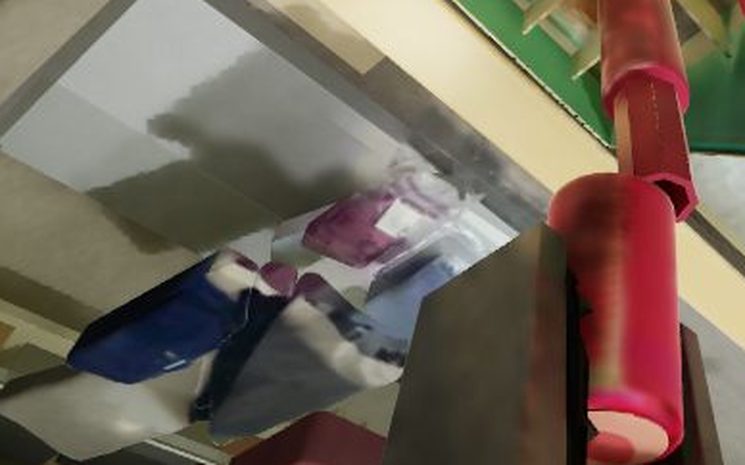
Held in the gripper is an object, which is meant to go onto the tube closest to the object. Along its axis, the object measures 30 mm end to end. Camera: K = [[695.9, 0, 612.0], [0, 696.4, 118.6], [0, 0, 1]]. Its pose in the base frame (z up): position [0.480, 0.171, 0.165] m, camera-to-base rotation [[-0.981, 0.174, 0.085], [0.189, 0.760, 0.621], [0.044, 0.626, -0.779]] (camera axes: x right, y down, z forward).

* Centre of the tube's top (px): [659, 201]
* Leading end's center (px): [611, 212]
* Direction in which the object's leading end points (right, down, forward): [0.03, -0.68, 0.73]
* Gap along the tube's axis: 14.6 mm
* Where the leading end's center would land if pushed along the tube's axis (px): [607, 142]
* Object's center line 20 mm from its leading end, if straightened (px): [619, 343]

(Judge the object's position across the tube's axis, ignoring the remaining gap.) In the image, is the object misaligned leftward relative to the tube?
Yes

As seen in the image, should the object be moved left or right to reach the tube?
Right

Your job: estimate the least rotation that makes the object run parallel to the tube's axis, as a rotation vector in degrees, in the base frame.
[3, -5, 0]

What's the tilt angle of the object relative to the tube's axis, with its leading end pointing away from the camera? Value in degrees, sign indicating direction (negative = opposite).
-3

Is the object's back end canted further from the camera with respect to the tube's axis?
Yes

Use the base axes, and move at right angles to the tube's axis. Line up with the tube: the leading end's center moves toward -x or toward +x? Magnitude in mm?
5.9 mm -x

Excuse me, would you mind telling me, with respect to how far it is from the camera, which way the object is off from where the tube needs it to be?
Too near the camera

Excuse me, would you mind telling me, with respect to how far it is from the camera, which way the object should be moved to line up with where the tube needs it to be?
Farther from the camera

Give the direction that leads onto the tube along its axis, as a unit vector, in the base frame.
[0.00, 0.00, -1.00]

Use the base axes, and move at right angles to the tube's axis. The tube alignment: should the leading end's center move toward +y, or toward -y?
+y
